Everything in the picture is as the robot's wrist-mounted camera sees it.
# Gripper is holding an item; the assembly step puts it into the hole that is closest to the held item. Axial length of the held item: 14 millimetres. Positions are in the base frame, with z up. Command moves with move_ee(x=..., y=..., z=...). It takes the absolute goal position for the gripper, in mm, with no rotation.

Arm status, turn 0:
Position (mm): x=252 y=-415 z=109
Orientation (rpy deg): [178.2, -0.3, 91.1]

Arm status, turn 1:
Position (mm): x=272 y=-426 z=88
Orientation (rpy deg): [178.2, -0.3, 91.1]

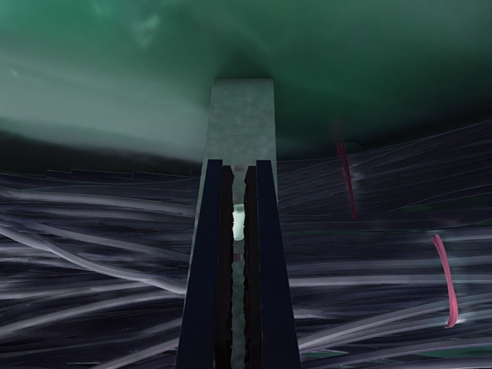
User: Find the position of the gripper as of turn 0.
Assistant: x=252 y=-415 z=109

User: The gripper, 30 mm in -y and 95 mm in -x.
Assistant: move_ee(x=177, y=-456, z=88)
